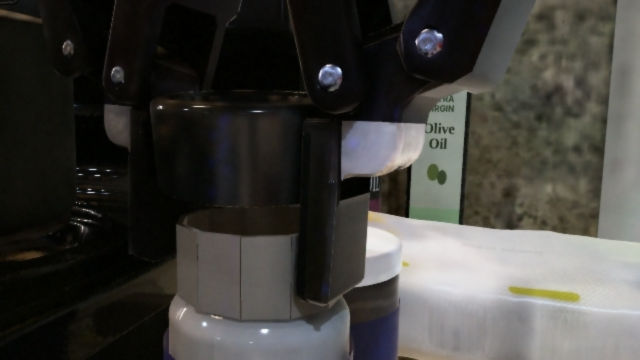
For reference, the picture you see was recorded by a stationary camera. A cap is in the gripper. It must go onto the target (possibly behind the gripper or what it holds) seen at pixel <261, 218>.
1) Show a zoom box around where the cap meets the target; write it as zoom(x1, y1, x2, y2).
zoom(40, 50, 350, 360)
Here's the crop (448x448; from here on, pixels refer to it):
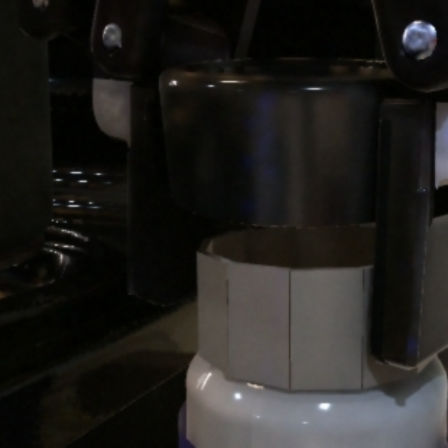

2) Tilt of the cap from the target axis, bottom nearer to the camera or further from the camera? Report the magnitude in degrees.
Further, 6 deg

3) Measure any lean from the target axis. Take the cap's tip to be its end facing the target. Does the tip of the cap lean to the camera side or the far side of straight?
It leans to the far side, by 6°.

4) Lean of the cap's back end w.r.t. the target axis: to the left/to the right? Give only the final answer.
Left

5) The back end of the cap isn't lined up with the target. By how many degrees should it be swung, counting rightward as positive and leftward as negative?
+3°

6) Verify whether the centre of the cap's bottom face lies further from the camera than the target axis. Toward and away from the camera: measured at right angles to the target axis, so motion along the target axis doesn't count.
Yes

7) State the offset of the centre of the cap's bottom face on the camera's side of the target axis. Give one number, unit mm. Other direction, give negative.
-2.8
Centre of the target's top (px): (320, 243)
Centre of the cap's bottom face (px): (311, 194)
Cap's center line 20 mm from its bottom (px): (305, 73)
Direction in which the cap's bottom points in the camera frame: [0.02, 0.97, 0.22]
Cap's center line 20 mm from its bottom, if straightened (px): (311, 73)
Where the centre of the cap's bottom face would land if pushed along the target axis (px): (311, 240)
